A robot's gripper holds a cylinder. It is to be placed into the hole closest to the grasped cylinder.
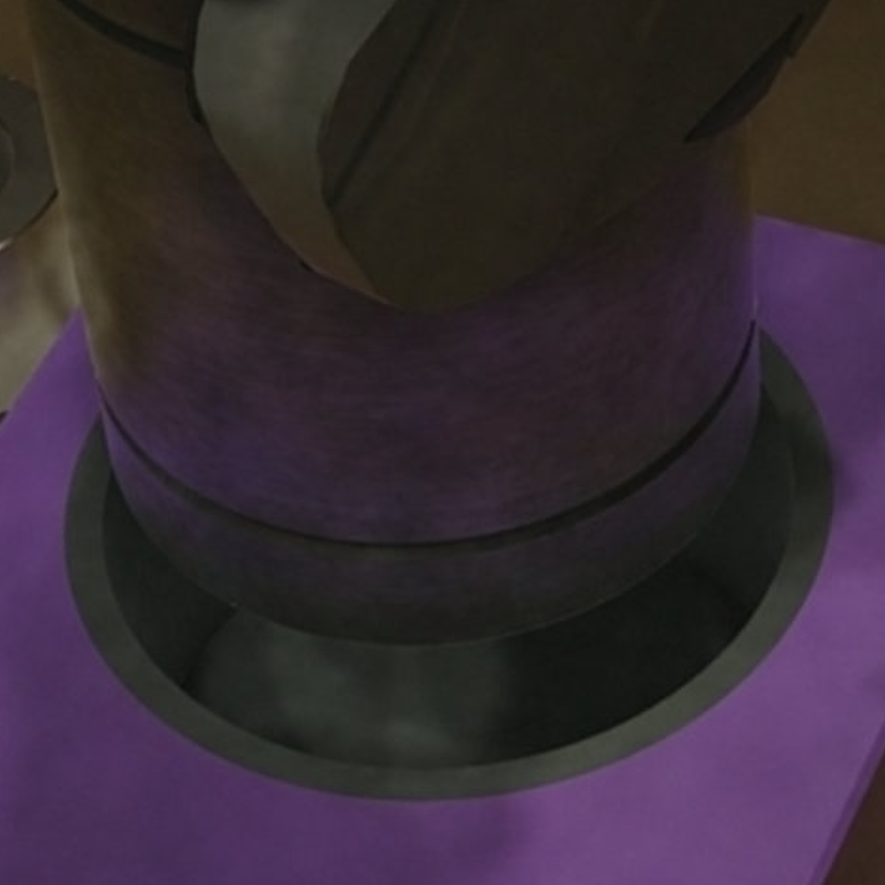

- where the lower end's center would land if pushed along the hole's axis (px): (435, 418)
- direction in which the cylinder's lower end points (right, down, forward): [0.08, 0.66, 0.74]

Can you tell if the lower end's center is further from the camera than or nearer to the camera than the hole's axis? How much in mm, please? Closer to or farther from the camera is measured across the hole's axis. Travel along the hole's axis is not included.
further, 8 mm
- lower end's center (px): (433, 399)
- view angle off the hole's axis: 42.3°
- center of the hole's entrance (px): (446, 497)
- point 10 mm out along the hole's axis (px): (435, 409)
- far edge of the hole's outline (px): (415, 254)

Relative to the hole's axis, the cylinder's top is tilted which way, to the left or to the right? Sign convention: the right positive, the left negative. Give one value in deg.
0.4
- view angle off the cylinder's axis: 42.9°
